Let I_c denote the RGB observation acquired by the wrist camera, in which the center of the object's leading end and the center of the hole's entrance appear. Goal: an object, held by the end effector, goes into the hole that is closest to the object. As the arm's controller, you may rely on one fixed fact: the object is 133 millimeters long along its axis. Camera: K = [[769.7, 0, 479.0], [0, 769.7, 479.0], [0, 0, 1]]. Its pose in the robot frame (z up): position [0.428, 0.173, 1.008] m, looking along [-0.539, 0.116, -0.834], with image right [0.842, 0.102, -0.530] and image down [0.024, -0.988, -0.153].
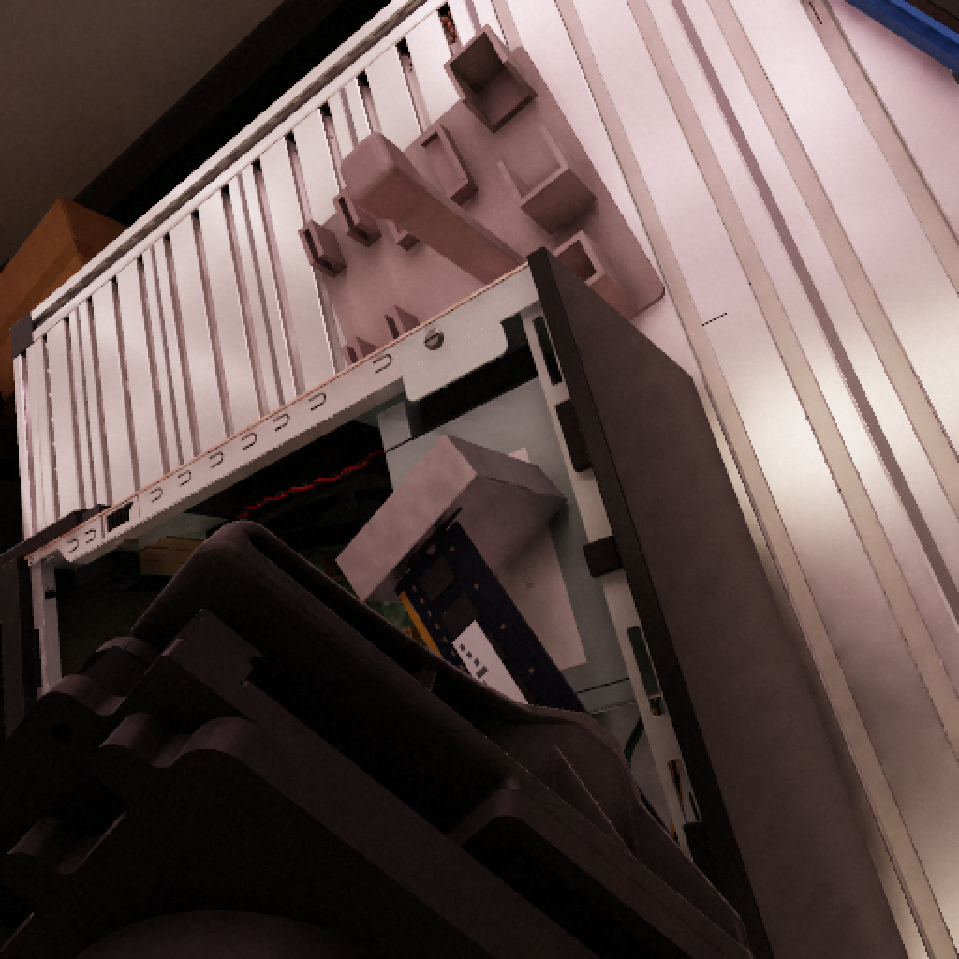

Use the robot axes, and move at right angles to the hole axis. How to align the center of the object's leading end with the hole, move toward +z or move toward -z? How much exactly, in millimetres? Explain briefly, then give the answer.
Move to the right ≈ 2.8 mm, along [0.61, 0.66, -0.43]
Move further from the camera ≈ -2.2 mm, along [-0.29, -0.32, -0.90]
z: 2.8 × -0.43 + -2.2 × -0.9 = 0.8 mm
Answer: +z, 0.8 mm
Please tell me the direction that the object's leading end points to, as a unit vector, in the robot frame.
[-0.72, 0.69, -0.07]
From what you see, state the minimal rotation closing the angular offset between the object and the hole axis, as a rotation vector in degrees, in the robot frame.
[3, 3, 1]
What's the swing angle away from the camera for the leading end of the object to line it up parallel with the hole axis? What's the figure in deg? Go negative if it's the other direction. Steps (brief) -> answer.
If it were straight, the object would be seen about 64° from end-on
It's seen about 60° from end-on
Its tail end leans 64 - 60 = 4° nearer to the camera, so its leading end points further from the camera
Answer: -4
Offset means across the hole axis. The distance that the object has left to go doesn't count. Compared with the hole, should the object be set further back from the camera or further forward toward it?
Further forward
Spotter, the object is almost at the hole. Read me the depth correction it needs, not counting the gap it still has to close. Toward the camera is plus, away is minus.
+2.2 mm
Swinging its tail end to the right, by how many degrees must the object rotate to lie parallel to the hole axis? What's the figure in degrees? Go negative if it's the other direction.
3
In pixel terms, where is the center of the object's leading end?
(425, 555)
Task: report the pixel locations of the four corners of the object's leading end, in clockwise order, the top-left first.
(455, 520), (458, 521), (395, 588), (392, 587)
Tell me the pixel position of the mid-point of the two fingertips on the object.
(551, 768)
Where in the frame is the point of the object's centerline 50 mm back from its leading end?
(511, 692)
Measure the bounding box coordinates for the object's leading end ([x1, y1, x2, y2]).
[392, 520, 458, 588]
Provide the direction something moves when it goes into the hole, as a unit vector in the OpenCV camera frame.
[-0.55, -0.69, 0.48]
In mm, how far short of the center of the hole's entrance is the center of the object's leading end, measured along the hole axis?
1.4 mm
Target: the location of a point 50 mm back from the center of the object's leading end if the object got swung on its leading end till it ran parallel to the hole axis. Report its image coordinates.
(520, 690)
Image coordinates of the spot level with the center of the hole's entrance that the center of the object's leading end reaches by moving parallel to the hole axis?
(422, 551)
